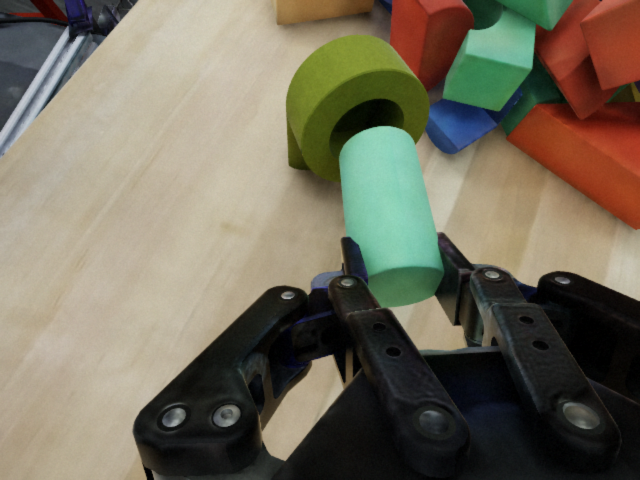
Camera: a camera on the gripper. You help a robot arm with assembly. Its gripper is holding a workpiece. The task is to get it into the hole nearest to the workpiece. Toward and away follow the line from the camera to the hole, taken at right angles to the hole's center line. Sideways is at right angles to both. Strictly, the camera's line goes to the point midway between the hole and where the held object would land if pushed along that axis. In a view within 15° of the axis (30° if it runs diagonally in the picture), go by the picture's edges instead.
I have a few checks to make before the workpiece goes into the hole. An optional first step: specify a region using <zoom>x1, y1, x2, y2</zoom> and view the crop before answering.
<zoom>300, 50, 640, 390</zoom>
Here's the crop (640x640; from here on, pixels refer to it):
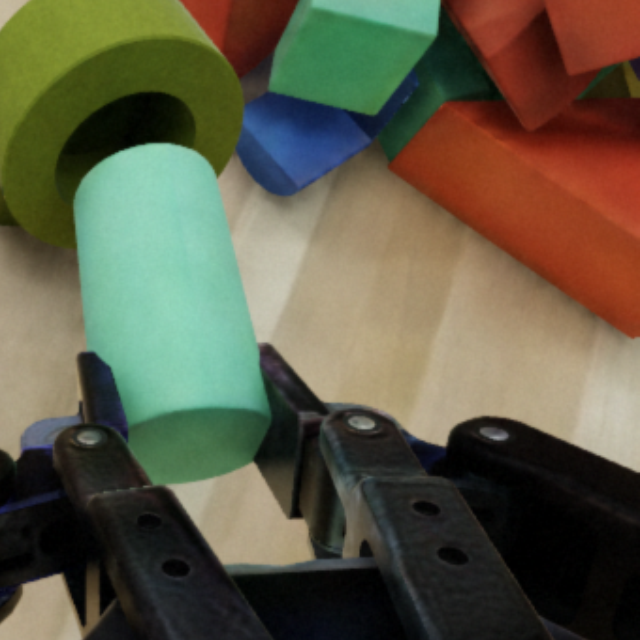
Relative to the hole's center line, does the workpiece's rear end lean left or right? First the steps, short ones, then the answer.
Leading end at [143, 195]
50 mm back along its center line: [171, 355]
If it were straight, that would be at [226, 341]
The difference has a component of 54.3 px left
At about 4.55 px/mm, that's 54.3 / 4.55 = 11.9 mm
Its rear end leans asin(11.9 / 50) = 14° that way, so its leading end points right
Answer: left
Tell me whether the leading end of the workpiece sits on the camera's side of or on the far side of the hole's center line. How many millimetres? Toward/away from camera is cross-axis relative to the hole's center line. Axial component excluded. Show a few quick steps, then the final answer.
Leading end at [143, 195], hole at [125, 157]
Gap along the axis ≈ 12.5 mm
Pushed straight in, it lands at [126, 166]
Its miss has a component of 7.7 px away from the camera
Scale that way ≈ 2.65 px/mm
Offset = 7.7 / 2.65 = 2.9 mm
Answer: 2.9 mm to the far side
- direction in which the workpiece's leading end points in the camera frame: [-0.04, -0.84, 0.55]
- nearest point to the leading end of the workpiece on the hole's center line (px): [142, 187]
